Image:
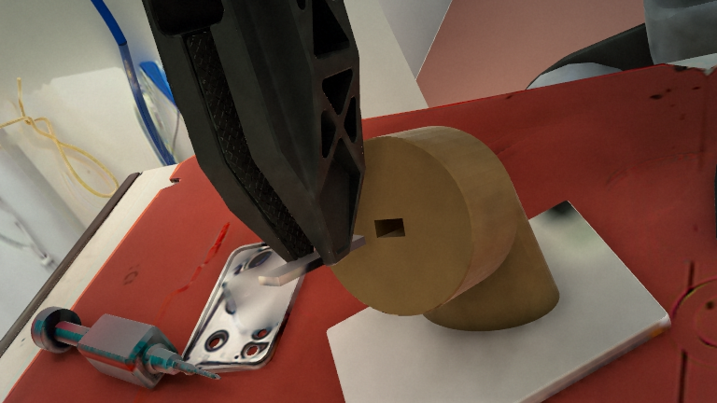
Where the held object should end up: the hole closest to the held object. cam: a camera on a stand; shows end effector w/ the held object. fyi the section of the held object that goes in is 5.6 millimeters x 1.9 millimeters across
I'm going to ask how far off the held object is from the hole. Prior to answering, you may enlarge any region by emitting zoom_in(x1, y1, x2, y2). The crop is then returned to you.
zoom_in(240, 170, 430, 360)
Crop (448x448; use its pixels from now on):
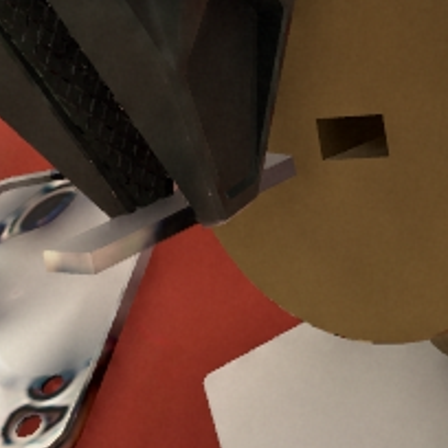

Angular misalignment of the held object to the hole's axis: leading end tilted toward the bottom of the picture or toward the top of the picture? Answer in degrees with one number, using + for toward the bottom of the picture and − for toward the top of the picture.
-2

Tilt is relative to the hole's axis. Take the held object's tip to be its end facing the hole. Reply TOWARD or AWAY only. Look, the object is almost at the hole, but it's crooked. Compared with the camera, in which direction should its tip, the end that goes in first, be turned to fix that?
AWAY

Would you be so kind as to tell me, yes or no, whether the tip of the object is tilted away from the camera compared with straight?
No

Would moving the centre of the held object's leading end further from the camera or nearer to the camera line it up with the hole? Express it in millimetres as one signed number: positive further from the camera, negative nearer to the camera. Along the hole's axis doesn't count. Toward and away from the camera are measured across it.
+0.4

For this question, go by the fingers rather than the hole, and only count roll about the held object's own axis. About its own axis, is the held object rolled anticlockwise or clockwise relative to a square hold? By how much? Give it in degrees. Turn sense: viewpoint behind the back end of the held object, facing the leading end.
clockwise, 2°

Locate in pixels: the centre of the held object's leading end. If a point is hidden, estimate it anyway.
(281, 160)

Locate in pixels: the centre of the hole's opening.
(352, 137)

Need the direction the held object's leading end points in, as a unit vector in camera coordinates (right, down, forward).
[0.59, -0.24, 0.77]

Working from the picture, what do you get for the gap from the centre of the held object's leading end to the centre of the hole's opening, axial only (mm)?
13.7 mm

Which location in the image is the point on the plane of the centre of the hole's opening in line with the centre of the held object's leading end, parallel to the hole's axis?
(353, 132)

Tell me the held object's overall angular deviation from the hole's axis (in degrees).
5°
